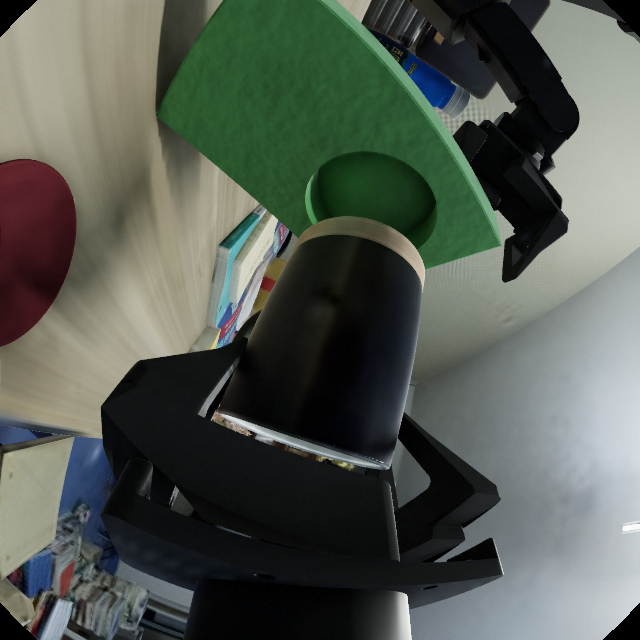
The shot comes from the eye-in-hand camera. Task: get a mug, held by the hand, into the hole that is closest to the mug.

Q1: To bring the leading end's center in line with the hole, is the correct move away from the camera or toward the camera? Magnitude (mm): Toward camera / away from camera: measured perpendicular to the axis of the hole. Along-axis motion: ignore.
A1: toward, 18.9 mm

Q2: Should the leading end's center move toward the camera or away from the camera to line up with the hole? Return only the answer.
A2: toward

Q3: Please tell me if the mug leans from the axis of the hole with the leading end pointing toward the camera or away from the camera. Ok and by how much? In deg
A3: toward, 2°

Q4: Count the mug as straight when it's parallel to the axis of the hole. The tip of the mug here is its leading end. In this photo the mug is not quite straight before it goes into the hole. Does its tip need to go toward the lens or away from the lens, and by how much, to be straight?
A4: Away from the lens, 2°

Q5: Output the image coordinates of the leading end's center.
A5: (358, 265)

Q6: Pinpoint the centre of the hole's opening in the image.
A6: (369, 211)

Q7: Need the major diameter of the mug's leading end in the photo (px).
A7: 128 px

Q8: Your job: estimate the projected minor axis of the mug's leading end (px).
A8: 84 px

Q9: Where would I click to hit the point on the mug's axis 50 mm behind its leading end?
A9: (336, 339)

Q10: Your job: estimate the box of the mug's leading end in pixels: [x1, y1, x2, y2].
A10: [298, 214, 423, 302]

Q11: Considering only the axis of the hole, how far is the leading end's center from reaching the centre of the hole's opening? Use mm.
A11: 27.3 mm

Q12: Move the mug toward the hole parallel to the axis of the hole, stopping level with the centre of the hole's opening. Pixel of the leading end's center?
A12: (367, 235)

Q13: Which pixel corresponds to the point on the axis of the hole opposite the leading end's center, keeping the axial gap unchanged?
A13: (359, 240)
